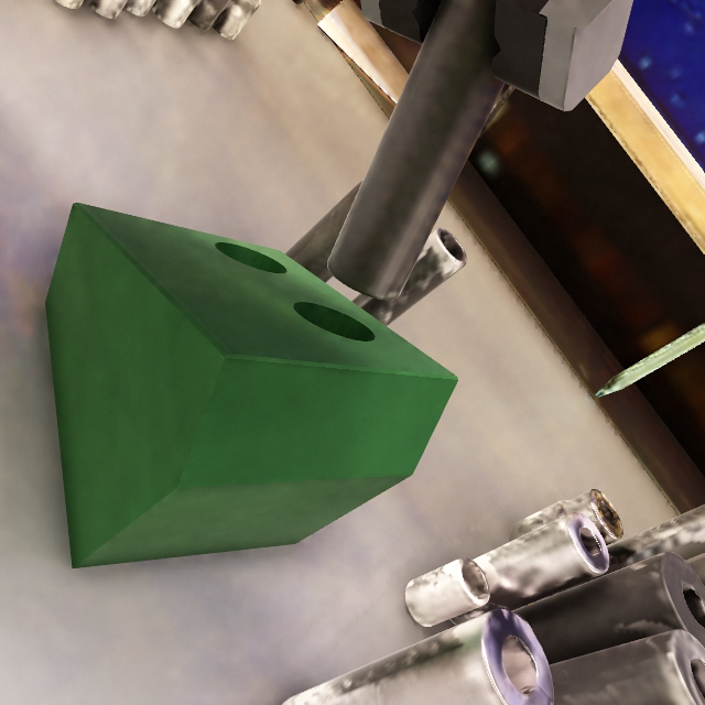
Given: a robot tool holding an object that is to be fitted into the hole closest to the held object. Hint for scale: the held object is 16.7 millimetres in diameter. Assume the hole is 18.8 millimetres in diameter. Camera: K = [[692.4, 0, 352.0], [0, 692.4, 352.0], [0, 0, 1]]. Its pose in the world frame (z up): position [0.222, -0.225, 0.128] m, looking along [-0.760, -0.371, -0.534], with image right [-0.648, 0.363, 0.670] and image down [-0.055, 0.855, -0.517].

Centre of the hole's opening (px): (334, 321)
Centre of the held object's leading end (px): (362, 281)
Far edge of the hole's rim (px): (338, 311)
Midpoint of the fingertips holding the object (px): (484, 51)
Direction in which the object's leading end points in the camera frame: [-0.40, 0.82, 0.41]
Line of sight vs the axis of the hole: 75°
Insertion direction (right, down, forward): [-0.38, 0.88, 0.28]
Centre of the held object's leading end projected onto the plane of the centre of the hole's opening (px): (344, 324)
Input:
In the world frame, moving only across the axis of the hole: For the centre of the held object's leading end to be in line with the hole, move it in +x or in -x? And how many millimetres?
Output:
1.8 mm +x
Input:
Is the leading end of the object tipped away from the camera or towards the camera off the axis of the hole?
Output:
Away
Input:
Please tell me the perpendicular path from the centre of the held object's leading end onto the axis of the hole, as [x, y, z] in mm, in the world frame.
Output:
[1.8, -1.1, -0.7]
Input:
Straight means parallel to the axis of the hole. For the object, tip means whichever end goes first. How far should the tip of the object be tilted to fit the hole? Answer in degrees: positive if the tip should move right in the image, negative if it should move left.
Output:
+2°
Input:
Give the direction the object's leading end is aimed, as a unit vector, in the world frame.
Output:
[-0.10, 0.41, -0.91]
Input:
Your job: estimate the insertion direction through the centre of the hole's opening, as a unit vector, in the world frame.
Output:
[-0.02, 0.51, -0.86]
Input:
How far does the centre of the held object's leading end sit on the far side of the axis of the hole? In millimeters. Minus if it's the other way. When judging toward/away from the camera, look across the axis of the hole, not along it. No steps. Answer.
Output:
+0.6
